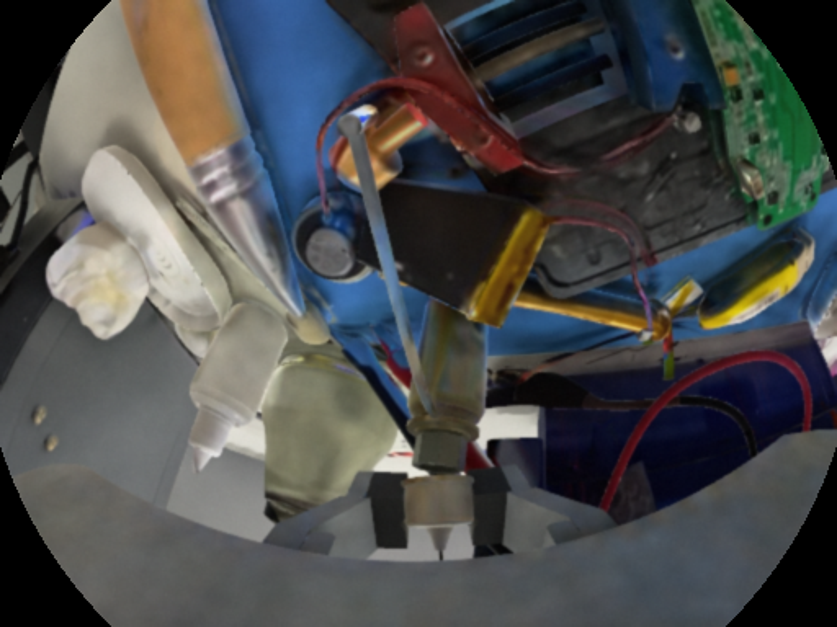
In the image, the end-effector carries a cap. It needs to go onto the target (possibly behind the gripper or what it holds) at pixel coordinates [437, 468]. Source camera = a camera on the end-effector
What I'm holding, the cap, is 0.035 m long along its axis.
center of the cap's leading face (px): (437, 481)
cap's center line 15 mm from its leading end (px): (439, 534)
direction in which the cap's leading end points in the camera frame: [-0.02, -0.74, 0.67]
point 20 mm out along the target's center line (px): (426, 542)
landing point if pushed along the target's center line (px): (438, 471)
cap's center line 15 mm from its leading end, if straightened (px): (429, 534)

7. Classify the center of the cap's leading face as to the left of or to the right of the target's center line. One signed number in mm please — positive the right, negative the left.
0.4

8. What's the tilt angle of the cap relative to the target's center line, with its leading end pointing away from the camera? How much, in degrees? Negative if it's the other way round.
1

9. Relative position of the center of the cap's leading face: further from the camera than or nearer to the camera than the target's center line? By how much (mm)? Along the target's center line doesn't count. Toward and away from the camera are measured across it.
Hard to tell from this view: somewhere between 2.0 mm nearer and 8.0 mm further. I'd look again from closer, or from another side.

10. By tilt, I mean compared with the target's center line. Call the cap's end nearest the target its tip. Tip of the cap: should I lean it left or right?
Right.

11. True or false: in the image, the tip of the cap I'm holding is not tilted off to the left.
False
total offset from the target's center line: 4.4 mm
